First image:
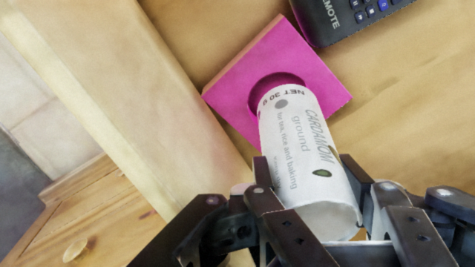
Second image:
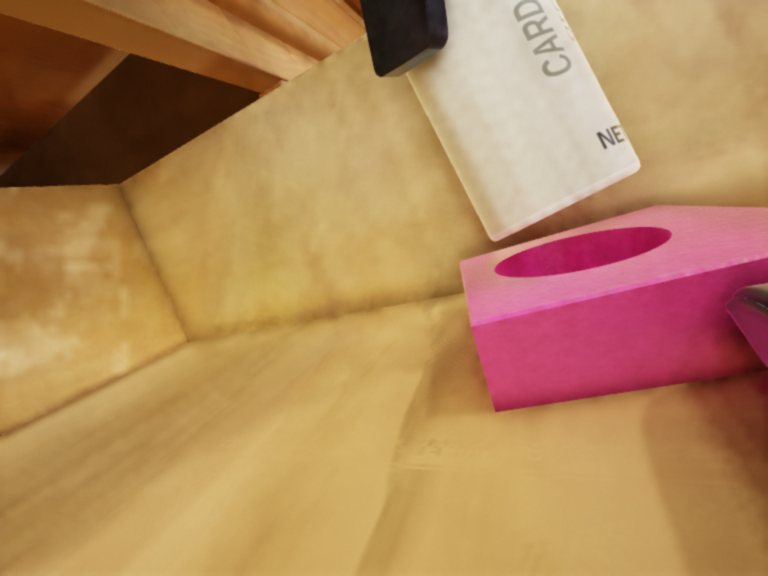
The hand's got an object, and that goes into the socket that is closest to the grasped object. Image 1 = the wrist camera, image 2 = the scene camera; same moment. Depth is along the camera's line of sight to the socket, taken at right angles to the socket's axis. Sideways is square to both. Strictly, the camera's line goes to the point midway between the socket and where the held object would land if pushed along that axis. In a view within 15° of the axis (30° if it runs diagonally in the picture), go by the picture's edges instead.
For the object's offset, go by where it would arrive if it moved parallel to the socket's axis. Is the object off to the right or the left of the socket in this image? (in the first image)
The right
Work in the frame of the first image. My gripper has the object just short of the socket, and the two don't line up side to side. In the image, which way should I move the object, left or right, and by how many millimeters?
Left, 3.2 mm
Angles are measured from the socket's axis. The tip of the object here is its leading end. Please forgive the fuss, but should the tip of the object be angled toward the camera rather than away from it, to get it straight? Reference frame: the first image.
No
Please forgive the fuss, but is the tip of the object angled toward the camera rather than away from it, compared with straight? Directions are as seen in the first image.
Yes
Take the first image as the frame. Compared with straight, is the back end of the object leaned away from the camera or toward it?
Away from the camera
